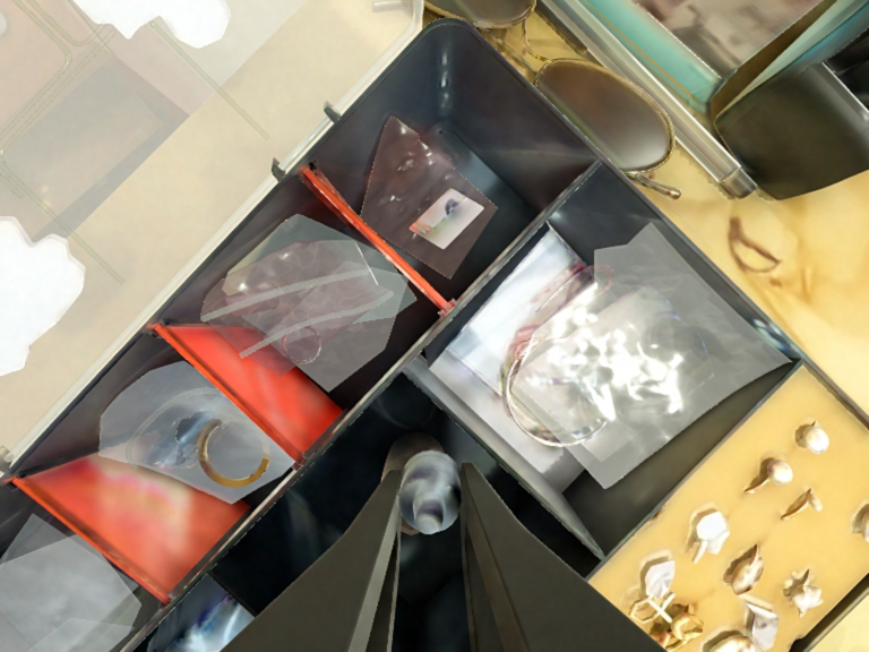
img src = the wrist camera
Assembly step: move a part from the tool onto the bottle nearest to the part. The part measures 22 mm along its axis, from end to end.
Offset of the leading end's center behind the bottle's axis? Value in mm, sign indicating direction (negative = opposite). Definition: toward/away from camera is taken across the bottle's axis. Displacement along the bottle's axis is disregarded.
-9.9
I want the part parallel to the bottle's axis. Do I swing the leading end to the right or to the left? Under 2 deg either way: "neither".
neither
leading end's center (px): (432, 480)
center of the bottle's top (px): (411, 512)
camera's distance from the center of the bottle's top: 12.1 cm
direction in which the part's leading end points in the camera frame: [0.02, -0.04, 1.00]
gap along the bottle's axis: 0.9 mm
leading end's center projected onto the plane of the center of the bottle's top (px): (432, 478)
